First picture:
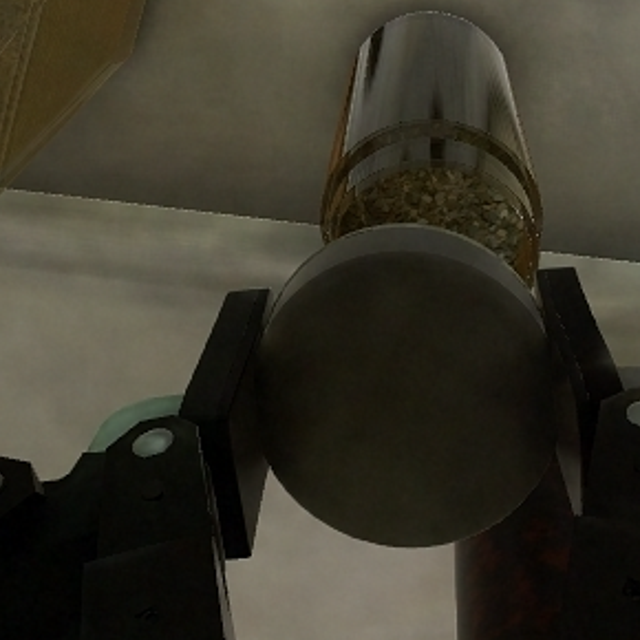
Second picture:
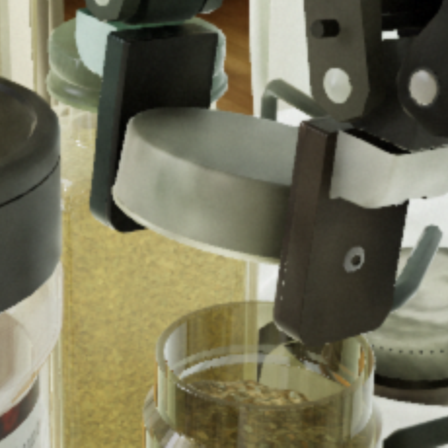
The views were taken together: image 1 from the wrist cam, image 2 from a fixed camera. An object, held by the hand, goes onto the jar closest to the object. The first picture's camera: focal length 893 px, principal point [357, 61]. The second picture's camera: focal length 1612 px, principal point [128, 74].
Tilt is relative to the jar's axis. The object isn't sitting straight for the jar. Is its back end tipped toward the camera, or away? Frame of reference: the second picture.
Away

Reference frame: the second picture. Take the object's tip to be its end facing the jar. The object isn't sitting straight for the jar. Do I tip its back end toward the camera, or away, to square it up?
Toward

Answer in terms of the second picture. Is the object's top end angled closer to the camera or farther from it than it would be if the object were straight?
It's angled farther from the camera.

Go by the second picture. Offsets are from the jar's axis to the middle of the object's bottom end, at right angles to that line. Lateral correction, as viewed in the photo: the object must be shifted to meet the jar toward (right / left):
Right

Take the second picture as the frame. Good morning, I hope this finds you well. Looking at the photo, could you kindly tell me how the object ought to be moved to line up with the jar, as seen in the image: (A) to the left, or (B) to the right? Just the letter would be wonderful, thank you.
B

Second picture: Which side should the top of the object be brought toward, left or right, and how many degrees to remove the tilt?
Left, 10°

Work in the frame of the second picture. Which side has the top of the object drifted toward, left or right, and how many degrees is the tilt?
Right, 10°

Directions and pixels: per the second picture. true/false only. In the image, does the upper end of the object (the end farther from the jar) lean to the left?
false

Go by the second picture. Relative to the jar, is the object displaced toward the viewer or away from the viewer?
Away from the viewer

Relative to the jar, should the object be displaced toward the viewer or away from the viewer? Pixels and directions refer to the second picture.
Toward the viewer
